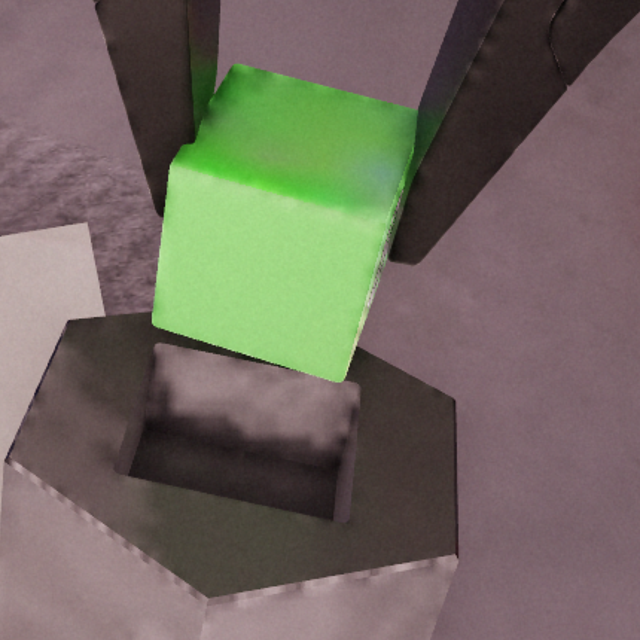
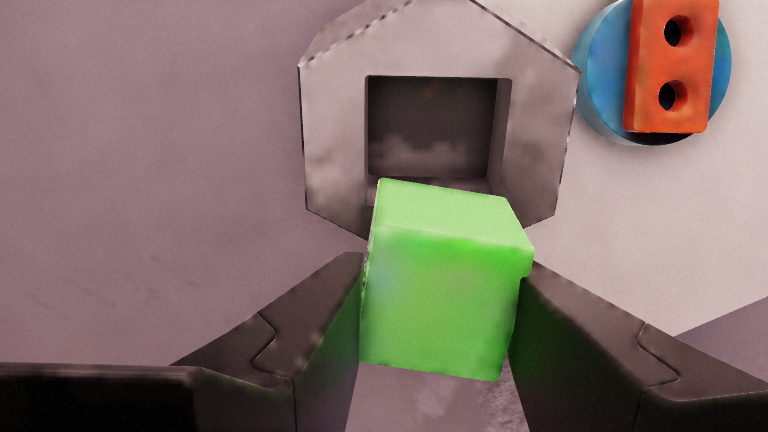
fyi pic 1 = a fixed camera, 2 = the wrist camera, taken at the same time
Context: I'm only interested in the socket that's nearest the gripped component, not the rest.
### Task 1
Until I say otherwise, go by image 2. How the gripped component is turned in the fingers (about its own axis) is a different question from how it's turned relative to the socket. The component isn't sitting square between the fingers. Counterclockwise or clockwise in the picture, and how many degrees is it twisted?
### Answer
Clockwise, 8°
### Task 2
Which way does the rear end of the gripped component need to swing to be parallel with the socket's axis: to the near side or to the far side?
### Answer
Far side
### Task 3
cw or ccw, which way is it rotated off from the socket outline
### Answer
cw
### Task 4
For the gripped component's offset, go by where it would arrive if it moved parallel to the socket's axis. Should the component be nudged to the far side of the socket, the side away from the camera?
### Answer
No
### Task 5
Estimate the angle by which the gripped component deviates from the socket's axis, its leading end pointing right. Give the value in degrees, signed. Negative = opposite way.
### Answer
-1
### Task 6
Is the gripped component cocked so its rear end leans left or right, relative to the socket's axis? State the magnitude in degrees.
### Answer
Right, 1 degree
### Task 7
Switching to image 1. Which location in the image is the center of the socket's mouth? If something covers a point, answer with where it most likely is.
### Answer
[244, 425]
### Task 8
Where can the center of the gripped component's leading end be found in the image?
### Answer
[271, 296]
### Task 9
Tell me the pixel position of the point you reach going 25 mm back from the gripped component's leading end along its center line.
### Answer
[301, 149]
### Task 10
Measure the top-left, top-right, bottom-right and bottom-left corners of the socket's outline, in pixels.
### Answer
[155, 341], [361, 384], [349, 524], [111, 472]
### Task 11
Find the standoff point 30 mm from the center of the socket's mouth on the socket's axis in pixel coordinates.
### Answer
[284, 230]
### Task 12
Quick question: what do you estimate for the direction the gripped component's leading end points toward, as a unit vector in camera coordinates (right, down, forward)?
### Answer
[-0.07, 0.72, 0.69]
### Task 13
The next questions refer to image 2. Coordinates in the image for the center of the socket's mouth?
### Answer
[434, 146]
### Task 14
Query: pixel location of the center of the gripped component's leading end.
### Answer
[431, 244]
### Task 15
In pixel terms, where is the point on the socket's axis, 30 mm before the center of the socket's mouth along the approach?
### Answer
[444, 213]
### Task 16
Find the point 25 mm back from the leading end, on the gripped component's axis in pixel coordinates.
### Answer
[439, 302]
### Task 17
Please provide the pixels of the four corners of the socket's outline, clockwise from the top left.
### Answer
[364, 74], [513, 78], [496, 209], [364, 205]
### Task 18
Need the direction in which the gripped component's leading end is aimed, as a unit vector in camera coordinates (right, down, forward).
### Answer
[0.02, -0.36, 0.93]
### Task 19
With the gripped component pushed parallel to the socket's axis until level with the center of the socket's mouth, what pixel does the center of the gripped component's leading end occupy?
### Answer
[429, 225]
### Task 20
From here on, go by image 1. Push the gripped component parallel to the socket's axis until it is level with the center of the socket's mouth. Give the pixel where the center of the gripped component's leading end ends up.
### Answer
[261, 344]
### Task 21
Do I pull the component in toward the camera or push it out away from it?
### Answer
Pull it in toward the camera, 19.6 mm.
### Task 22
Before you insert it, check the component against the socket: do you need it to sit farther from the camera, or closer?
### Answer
Closer
